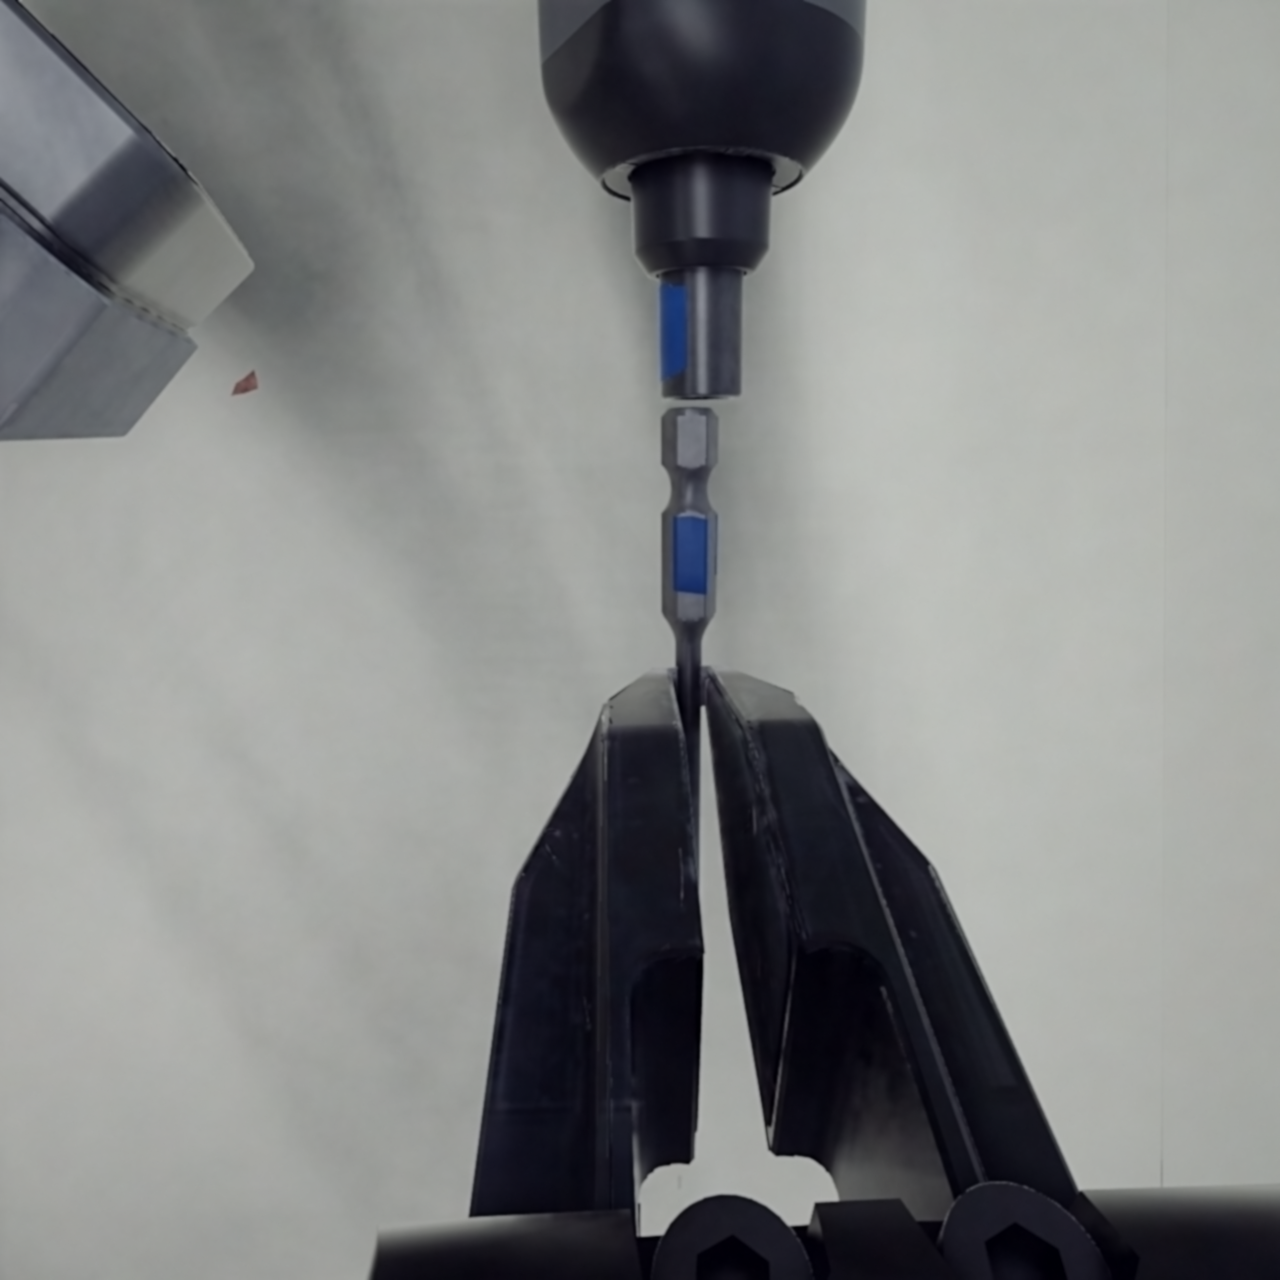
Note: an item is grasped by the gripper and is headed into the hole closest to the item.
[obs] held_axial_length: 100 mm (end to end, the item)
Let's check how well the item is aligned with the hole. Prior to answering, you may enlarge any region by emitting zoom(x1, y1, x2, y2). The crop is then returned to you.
zoom(520, 340, 770, 590)
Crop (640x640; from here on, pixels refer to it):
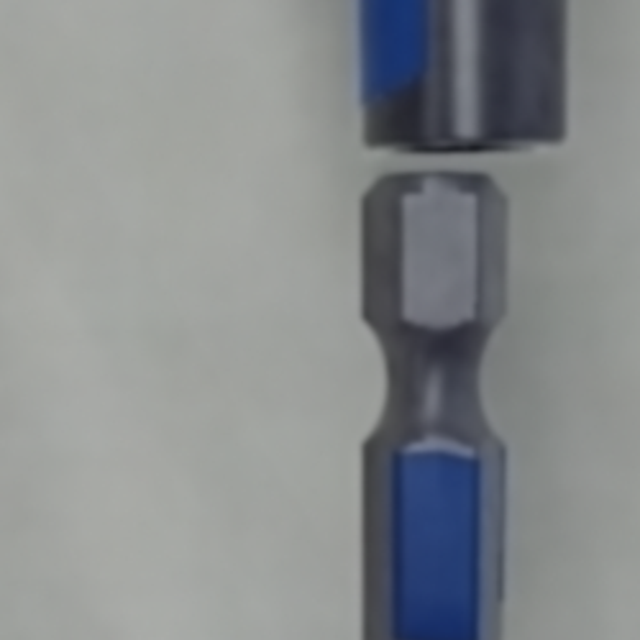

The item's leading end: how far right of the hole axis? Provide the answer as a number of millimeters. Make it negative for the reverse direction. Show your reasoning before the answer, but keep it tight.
Leading end at [434, 173], hole at [464, 150]
Gap along the axis ≈ 1.1 mm
Pushed straight in, it lands at [434, 148]
Its miss has a component of 29.8 px left
Scale that way ≈ 20.78 px/mm
Offset = 29.8 / 20.78 = 1.4 mm
Final answer: -1.4
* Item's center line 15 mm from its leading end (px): [432, 489]
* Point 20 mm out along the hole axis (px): [463, 554]
